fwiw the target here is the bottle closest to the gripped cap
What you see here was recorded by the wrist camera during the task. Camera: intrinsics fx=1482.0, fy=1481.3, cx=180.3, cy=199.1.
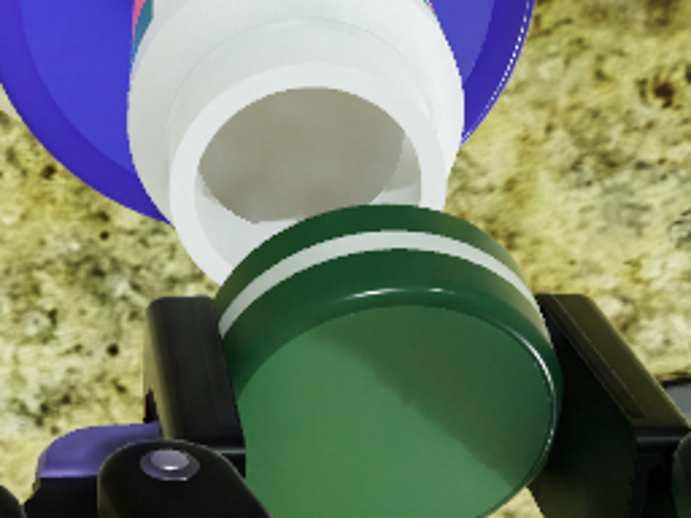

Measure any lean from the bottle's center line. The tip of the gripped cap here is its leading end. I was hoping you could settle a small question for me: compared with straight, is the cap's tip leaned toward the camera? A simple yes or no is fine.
Yes
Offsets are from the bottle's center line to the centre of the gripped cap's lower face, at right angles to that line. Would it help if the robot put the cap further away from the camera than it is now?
No
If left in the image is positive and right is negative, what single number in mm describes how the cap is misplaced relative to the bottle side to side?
-4 mm
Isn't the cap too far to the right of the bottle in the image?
Yes
